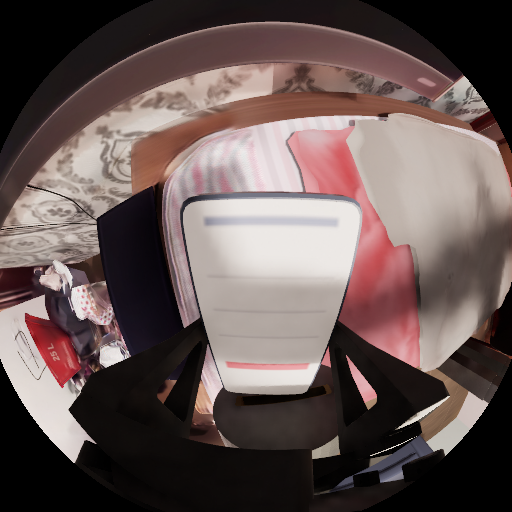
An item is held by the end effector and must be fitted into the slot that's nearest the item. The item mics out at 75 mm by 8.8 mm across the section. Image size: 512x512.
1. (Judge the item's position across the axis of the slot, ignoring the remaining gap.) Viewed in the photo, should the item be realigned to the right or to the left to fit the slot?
Right
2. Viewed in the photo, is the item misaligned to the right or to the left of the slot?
Left
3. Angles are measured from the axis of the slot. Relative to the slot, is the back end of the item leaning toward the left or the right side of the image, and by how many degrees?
Toward the right side, 6 degrees
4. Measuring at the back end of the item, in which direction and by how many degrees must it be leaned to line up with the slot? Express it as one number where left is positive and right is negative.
+6°
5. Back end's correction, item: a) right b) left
b
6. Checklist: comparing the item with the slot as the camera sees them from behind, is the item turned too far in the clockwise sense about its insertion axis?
Yes
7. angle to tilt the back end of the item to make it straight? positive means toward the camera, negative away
-25°
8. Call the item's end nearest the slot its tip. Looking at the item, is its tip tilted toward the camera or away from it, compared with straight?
away
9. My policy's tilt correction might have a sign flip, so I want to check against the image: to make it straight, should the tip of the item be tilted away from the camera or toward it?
The tip should be tilted toward the camera.
